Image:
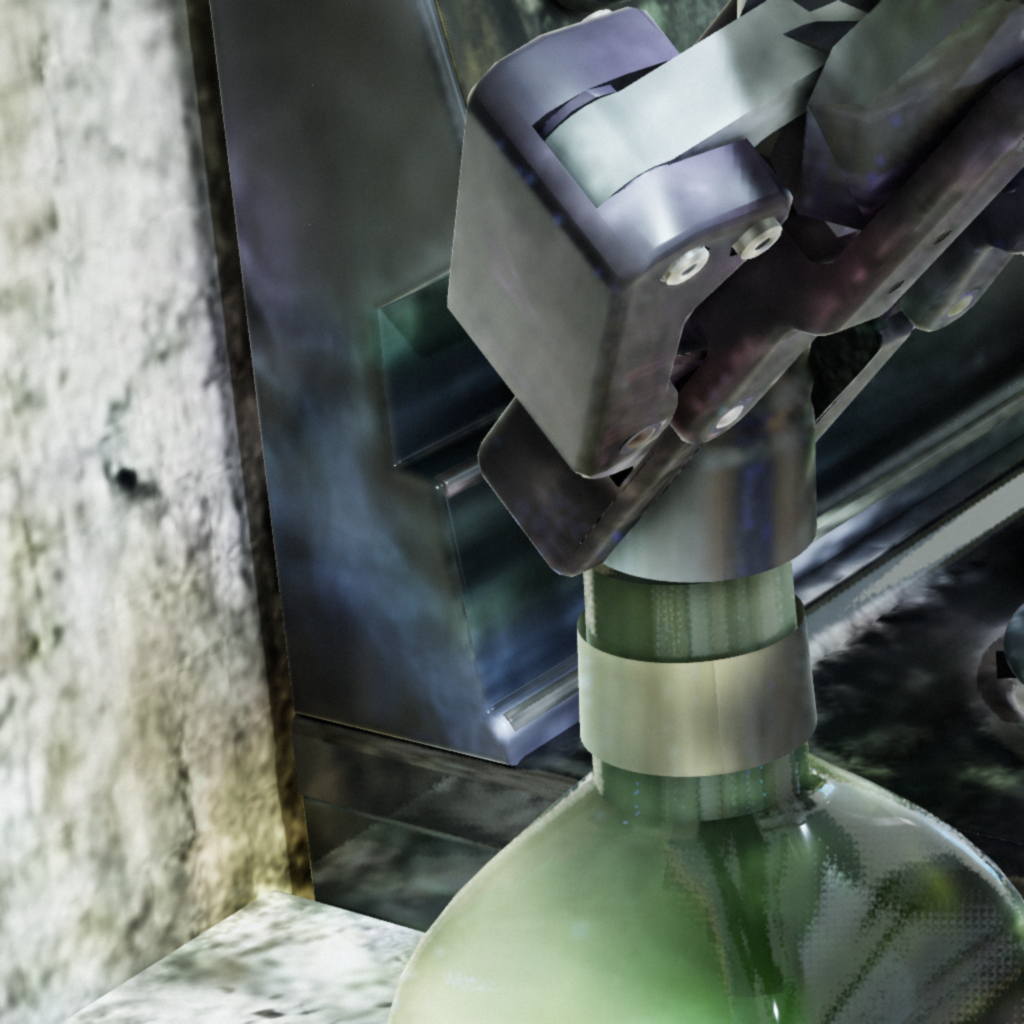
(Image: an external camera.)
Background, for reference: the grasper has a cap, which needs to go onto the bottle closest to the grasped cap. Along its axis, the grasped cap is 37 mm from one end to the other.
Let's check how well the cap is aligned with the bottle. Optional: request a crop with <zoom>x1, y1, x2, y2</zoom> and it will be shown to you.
<zoom>470, 280, 910, 720</zoom>
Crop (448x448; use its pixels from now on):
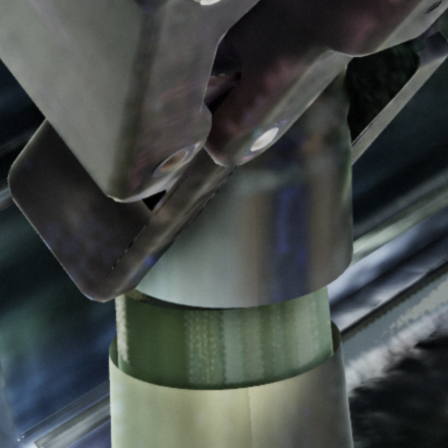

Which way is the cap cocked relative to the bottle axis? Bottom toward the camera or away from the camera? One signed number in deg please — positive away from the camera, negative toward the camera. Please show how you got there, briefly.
Bottom at [232, 253]
10 mm back along its center line: [230, 182]
If it were straight, that would be at [227, 180]
The difference has a component of 2.2 px toward the camera
At about 2.69 px/mm, that's 2.2 / 2.69 = 0.8 mm
Its tail end leans asin(0.8 / 10) = 5° that way, so its bottom points away from the camera
Final answer: 5

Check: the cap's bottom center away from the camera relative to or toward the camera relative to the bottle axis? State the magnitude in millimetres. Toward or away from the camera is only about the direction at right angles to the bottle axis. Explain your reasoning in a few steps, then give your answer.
Bottom at [232, 253], bottle at [219, 270]
Gap along the axis ≈ 4.0 mm
Pushed straight on, it lands at [234, 282]
Its miss has a component of 13.4 px toward the camera
Scale that way ≈ 2.85 px/mm
Offset = 13.4 / 2.85 = 4.7 mm
Final answer: 4.7 mm toward

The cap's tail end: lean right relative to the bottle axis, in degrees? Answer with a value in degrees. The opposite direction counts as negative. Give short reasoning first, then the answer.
Bottom at [232, 253]
10 mm back along its center line: [230, 182]
If it were straight, that would be at [227, 180]
The difference has a component of 2.4 px right
At about 7.89 px/mm, that's 2.4 / 7.89 = 0.3 mm
Its tail end leans asin(0.3 / 10) = 2° that way, so its bottom points left
Final answer: 2

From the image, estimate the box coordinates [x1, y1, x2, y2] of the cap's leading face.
[112, 203, 352, 307]

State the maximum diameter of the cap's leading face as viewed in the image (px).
241

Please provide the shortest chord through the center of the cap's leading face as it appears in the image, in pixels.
105

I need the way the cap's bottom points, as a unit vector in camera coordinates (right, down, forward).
[0.06, 0.90, 0.43]

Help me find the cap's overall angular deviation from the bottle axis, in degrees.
5
